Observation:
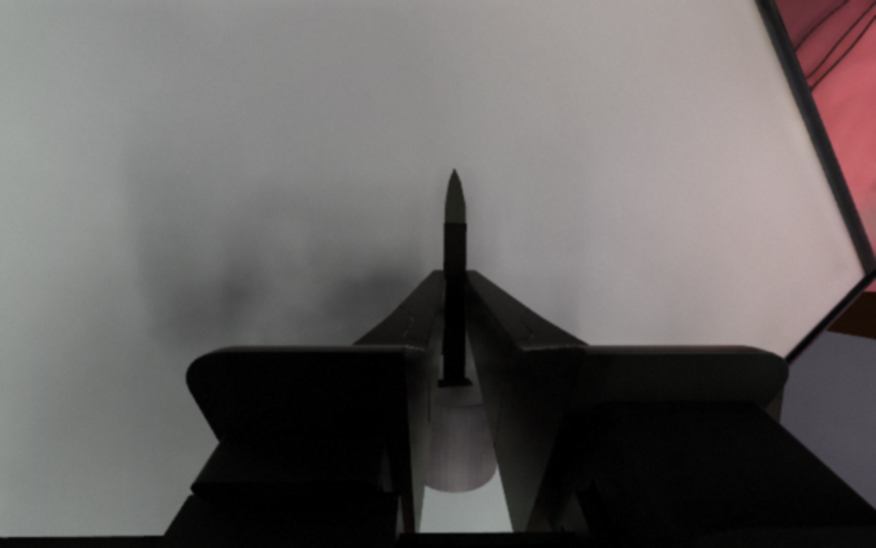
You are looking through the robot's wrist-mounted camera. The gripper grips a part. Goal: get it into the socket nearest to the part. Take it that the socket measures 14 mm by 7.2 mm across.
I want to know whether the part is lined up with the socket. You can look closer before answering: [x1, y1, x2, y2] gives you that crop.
[400, 280, 540, 420]
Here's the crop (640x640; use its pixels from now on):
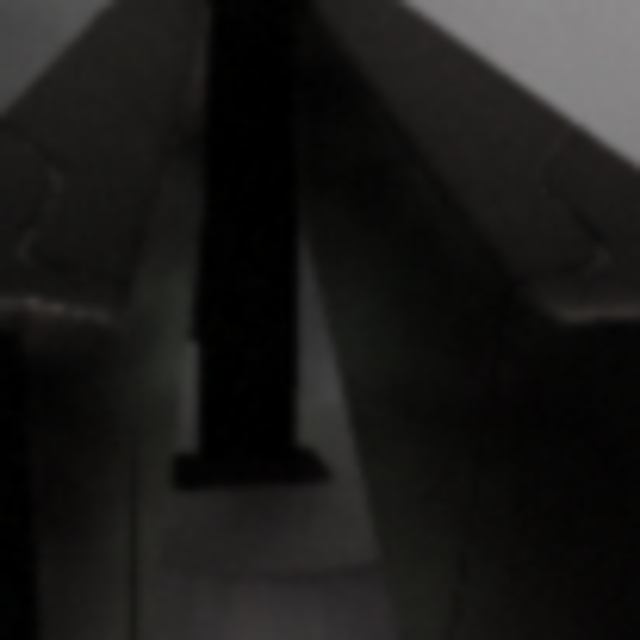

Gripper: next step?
Turn the part 4.7° counterclockwise, as seen from its tail end. Then guide it straight in.

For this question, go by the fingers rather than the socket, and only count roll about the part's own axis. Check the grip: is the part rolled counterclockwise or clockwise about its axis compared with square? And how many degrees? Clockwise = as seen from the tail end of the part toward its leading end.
Can't tell exactly from this view: probably between 5.0° clockwise and 25.0° counterclockwise. A closer look or another angle would help.
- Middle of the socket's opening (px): x=245, y=467
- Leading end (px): x=246, y=458
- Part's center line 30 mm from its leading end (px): x=250, y=108
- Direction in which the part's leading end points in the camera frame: [-0.01, 1.00, 0.07]
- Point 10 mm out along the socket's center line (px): x=249, y=352

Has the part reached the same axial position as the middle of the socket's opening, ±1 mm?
Yes
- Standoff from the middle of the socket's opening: 1 mm
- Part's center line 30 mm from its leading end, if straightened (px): x=259, y=108
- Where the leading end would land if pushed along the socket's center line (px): x=246, y=468
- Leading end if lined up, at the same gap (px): x=245, y=458
